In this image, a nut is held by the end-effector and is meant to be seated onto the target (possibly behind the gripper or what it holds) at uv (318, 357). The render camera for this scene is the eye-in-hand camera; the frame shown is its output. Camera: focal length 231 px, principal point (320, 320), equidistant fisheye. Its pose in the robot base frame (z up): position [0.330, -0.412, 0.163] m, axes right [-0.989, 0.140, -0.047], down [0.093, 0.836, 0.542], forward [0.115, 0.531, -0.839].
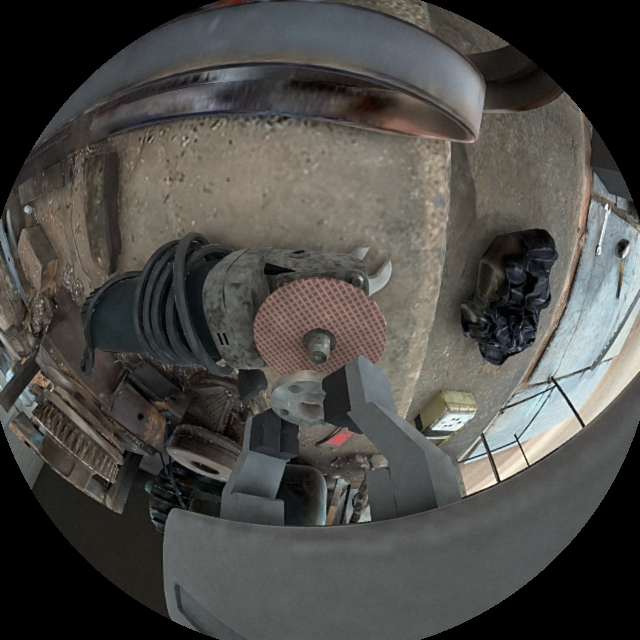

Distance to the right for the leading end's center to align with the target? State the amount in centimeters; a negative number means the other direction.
+0.2
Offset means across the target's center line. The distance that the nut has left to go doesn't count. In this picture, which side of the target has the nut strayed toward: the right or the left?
It has strayed toward the left.
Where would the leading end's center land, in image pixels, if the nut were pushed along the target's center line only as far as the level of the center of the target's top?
(314, 363)
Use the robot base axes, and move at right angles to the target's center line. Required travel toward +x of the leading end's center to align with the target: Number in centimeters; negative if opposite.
-0.2
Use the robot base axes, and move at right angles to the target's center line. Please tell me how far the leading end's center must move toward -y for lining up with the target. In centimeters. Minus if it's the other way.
+0.3
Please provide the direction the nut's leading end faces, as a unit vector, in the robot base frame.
[-0.01, -0.01, -1.00]
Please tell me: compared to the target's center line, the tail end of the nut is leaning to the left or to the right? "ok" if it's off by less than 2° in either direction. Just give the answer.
ok
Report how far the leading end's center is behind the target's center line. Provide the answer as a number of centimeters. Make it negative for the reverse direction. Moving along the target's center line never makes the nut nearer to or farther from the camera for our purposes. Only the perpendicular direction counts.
+0.4
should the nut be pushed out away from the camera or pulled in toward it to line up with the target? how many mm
pulled in toward the camera, 4 mm
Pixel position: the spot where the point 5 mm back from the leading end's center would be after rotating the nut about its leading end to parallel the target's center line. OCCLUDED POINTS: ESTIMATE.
(309, 407)
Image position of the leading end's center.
(310, 396)
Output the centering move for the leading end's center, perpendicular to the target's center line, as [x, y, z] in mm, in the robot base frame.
[-2.3, -3.3, 0.0]
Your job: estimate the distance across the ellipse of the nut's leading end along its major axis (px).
78 px
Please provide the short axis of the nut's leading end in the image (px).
47 px
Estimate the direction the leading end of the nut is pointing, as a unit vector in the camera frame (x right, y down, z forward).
[0.05, -0.55, 0.83]
